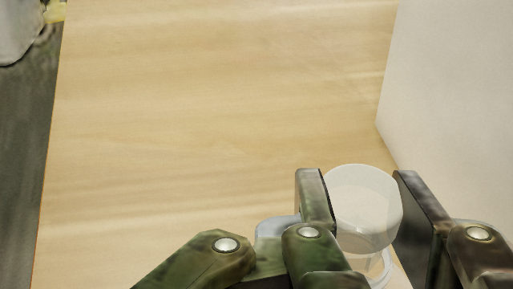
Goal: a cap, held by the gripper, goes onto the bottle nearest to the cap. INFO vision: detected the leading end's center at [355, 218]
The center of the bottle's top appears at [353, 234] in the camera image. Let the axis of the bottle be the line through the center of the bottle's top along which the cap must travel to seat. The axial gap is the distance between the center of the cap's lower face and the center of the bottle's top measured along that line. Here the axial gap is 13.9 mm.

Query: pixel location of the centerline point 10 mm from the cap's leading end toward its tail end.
[360, 196]
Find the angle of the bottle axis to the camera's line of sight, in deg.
42°
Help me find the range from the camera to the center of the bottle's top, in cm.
18.5 cm
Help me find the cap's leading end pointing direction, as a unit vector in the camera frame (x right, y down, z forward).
[-0.02, 0.70, 0.72]
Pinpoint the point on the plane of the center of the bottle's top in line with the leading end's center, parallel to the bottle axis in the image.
[349, 247]
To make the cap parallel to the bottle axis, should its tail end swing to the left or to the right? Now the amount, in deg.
Left, 1°
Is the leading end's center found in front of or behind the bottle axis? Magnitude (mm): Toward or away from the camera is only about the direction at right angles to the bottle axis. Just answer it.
In front, 5.7 mm
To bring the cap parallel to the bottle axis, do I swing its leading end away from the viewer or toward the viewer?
Toward
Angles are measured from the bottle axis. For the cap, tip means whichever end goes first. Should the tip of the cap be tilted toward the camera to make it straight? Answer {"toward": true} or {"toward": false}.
{"toward": true}
